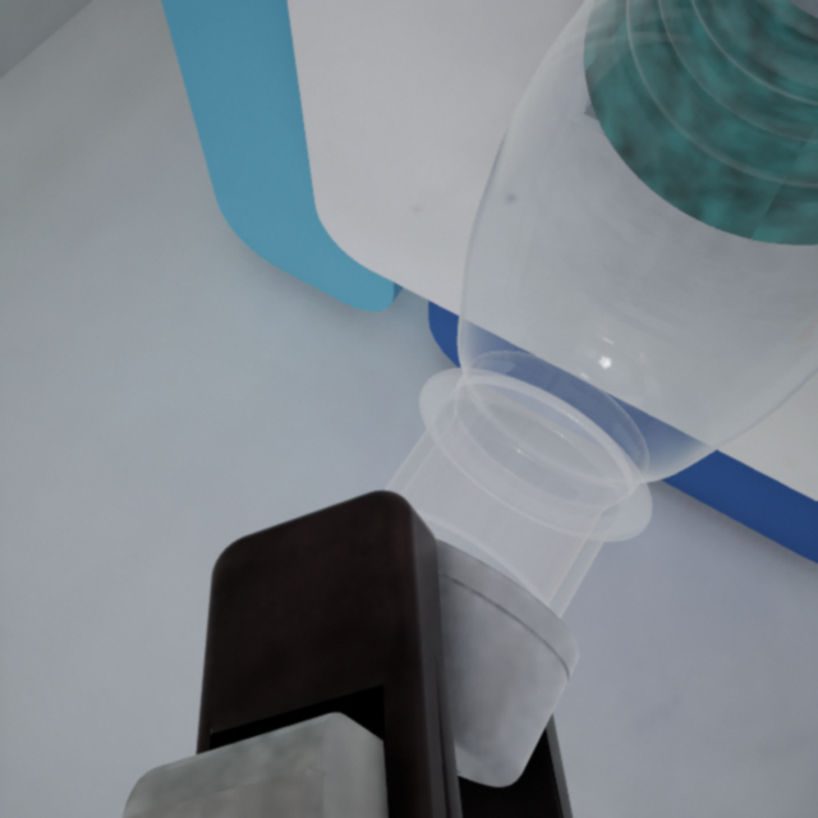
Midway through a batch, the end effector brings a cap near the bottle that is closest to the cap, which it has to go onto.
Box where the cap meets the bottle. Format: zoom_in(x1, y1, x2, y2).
zoom_in(260, 360, 700, 800)
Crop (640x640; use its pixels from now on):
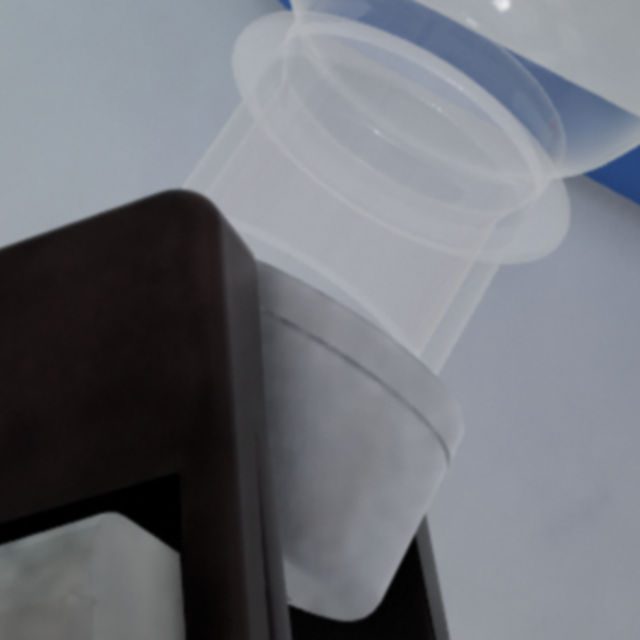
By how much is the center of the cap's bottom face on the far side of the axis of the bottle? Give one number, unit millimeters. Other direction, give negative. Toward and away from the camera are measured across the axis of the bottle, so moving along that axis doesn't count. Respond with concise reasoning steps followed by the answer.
Leading end at x=275, y=336, bottle at x=289, y=307
Gap along the axis ≈ 2.6 mm
Pushed straight on, it lands at x=292, y=310
Its miss has a component of 1.1 px away from the camera
Scale that way ≈ 3.68 px/mm
Offset = 1.1 / 3.68 = 0.3 mm
So: 0.3
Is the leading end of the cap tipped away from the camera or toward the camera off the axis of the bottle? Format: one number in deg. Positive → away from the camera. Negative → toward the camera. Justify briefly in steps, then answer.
If it were straight, the cap would be seen about 74° from end-on
It's seen about 75° from end-on
Its rear end leans 75 - 74 = 1° away from the camera, so its leading end points toward the camera
So: -1
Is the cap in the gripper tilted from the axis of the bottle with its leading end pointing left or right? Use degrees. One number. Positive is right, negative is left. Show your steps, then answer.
Leading end at x=275, y=336
10 mm back along its center line: x=217, y=449
If it were straight, that would be at x=208, y=443
The difference has a component of 11.1 px right
At about 13.09 px/mm, that's 11.1 / 13.09 = 0.8 mm
Its rear end leans asin(0.8 / 10) = 5° that way, so its leading end points left
So: -5
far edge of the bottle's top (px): x=266, y=343
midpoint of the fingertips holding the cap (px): x=205, y=362
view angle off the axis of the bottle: 73°
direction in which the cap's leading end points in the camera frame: [0.46, -0.79, 0.40]
